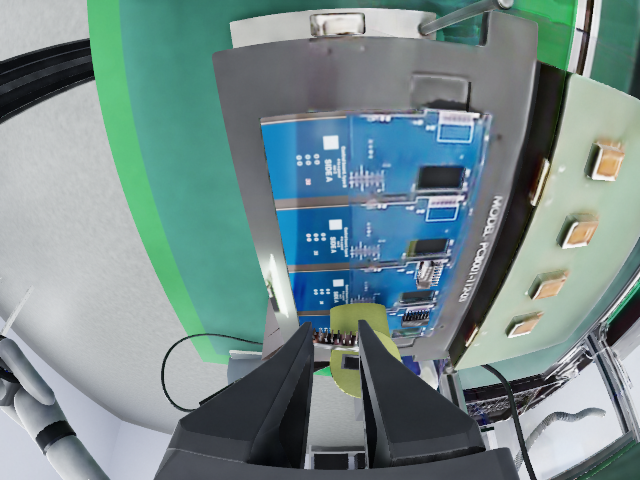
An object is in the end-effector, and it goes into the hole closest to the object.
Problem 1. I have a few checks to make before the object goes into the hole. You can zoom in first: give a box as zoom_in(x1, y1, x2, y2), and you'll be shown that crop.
zoom_in(260, 270, 420, 430)
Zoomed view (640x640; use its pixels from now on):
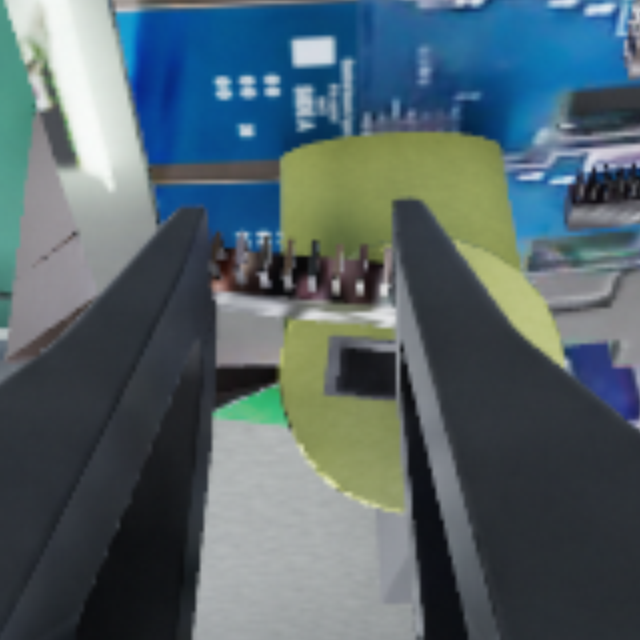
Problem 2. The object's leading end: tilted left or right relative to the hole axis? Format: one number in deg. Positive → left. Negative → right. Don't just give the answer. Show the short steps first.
Leading end at [305, 298]
10 mm back along its center line: [301, 273]
If it were straight, that would be at [304, 283]
The difference has a component of 2.5 px left
At about 9.51 px/mm, that's 2.5 / 9.51 = 0.3 mm
Its rear end leans asin(0.3 / 10) = 2° that way, so its leading end points right
Answer: -2
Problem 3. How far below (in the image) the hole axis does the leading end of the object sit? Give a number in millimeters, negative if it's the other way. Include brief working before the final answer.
Leading end at [305, 298], hole at [423, 372]
Gap along the axis ≈ 27.8 mm
Pushed straight in, it lands at [307, 331]
Its miss has a component of 45.5 px up in the image
Scale that way ≈ 7.15 px/mm
Offset = 45.5 / 7.15 = 6.4 mm
Answer: -6.4
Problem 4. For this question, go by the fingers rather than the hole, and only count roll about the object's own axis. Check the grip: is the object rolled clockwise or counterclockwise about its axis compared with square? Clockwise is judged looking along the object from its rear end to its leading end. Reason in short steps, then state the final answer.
Across its leading end, its midline runs from [215, 289] to [396, 306]
Square in the fingers, that would run from [214, 300] to [396, 295]
So it's rolled about 7° clockwise
Answer: Clockwise
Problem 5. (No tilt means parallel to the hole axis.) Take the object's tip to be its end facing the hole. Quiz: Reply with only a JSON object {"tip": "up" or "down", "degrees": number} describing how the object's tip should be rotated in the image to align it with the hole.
{"tip": "up", "degrees": 6}
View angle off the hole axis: 8°
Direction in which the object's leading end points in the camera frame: [0.09, 0.59, 0.80]
